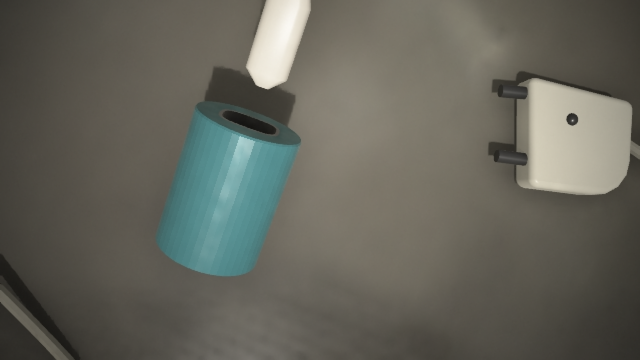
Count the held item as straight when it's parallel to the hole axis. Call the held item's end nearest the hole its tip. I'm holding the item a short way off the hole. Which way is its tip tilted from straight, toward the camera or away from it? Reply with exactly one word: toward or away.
away
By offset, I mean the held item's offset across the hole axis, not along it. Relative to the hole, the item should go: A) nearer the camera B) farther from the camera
A
